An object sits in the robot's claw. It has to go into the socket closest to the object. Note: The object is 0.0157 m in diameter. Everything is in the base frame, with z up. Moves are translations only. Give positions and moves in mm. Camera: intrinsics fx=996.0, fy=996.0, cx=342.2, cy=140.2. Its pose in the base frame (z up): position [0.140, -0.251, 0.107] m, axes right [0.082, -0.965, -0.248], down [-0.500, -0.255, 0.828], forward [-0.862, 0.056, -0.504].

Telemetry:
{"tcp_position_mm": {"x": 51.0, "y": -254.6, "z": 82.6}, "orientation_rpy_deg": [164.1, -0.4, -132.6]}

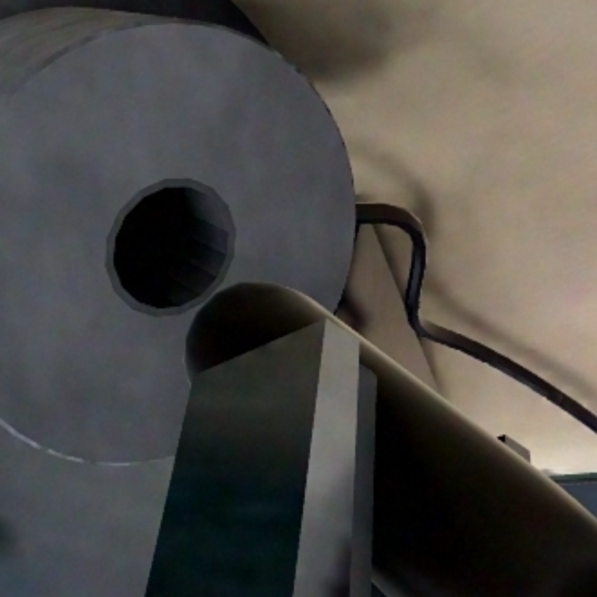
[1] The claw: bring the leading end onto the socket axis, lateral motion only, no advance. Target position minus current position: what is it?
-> {"x": 0.1, "y": -2.8, "z": -4.7}
